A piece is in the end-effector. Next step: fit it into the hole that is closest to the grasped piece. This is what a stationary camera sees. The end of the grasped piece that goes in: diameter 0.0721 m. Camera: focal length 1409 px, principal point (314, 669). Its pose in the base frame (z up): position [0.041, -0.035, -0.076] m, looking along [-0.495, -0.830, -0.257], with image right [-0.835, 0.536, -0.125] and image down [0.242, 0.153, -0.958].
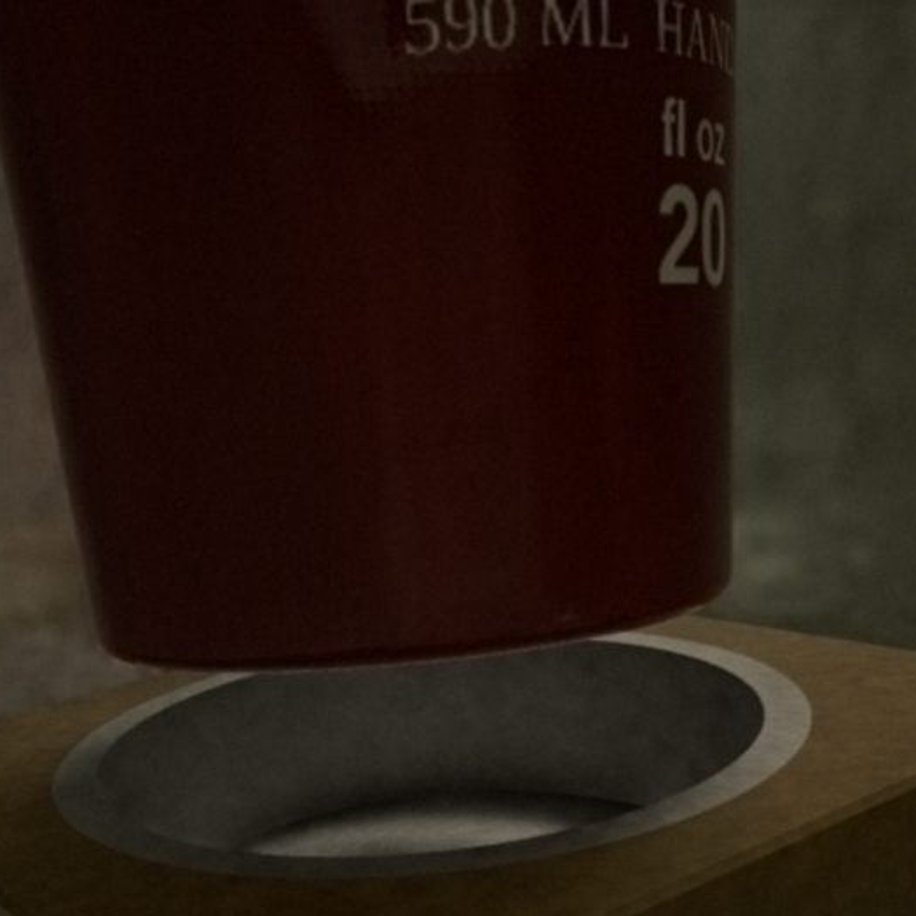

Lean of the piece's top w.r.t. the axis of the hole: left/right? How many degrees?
right, 1°
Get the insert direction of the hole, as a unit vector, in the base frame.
[0.00, 0.00, -1.00]
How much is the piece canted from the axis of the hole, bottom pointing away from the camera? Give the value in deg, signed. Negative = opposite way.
-6
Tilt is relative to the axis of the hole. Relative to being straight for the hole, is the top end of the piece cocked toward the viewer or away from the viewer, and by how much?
Away from the viewer, 6°
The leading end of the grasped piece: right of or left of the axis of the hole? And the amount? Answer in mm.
right, 0.1 mm
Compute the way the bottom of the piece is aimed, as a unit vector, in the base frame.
[0.07, 0.07, -1.00]
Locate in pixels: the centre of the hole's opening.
(421, 724)
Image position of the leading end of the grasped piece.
(410, 616)
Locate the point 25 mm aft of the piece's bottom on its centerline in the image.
(388, 390)
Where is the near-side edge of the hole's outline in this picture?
(435, 851)
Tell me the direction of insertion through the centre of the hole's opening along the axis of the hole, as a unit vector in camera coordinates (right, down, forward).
[0.12, 0.96, 0.26]
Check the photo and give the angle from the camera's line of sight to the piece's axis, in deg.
82°
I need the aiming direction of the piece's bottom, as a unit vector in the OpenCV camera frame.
[0.11, 0.98, 0.16]
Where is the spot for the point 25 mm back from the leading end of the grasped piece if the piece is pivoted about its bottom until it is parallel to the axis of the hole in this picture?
(385, 391)
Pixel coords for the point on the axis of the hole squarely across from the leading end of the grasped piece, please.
(409, 616)
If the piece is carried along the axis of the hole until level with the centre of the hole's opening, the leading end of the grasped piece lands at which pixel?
(422, 725)
